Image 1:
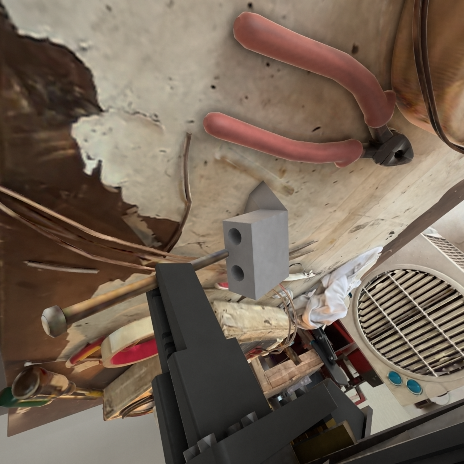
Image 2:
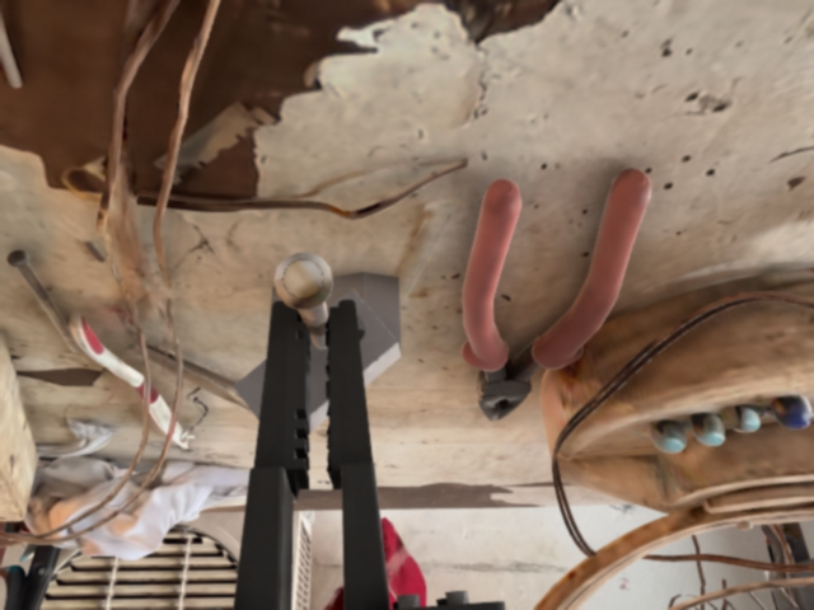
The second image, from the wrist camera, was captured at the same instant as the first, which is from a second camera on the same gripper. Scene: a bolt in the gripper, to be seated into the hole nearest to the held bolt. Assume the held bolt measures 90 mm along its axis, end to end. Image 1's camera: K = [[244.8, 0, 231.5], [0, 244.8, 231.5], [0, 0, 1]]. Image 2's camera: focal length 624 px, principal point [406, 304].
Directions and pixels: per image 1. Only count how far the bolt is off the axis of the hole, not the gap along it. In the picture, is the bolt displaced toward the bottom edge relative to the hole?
Yes
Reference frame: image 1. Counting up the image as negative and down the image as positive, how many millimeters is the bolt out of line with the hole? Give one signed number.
+7.1 mm
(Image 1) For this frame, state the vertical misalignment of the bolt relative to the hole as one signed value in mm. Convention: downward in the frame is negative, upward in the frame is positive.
-7.1 mm
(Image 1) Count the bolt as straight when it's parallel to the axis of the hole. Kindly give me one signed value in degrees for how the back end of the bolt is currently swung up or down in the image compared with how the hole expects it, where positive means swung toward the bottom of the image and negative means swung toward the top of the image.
-1.5°
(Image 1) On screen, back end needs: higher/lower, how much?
Lower, 1.5°
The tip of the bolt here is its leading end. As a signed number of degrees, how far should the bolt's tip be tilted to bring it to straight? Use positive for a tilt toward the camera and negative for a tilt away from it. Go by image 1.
+6.4°
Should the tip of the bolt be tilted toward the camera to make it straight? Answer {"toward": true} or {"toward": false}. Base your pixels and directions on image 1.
{"toward": true}
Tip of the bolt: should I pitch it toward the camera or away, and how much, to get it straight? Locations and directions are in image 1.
Toward, 6.4°
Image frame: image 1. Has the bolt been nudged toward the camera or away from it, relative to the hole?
Away from it
